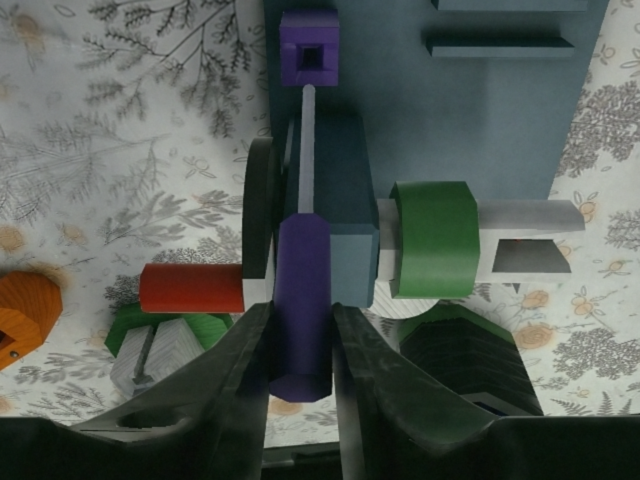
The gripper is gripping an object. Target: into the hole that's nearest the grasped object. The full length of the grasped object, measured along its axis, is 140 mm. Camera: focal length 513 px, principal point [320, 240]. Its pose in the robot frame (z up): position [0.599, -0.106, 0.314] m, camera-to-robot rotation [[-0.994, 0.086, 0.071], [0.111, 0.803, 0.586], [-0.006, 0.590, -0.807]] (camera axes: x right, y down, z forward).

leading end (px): [309, 87]
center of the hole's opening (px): [309, 57]
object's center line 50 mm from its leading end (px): [307, 160]
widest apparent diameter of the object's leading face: 11 px
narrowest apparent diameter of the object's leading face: 10 px
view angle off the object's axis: 31°
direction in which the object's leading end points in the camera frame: [0.00, -0.74, 0.67]
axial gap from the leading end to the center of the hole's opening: 0.0144 m
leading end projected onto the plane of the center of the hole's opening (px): [309, 76]
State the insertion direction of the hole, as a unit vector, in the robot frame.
[0.00, 0.00, -1.00]
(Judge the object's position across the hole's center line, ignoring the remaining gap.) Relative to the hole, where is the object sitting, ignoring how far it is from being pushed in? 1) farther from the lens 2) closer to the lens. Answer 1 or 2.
1
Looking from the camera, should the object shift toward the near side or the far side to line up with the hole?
Near side
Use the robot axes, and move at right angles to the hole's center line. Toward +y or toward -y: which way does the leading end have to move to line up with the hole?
-y
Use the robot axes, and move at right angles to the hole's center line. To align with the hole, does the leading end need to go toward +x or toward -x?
-x
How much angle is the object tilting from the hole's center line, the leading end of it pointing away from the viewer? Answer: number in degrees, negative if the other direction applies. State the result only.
-12
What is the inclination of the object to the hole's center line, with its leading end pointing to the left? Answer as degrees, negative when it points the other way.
1
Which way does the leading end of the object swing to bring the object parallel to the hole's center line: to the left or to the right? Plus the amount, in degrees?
right, 1°
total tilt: 12°
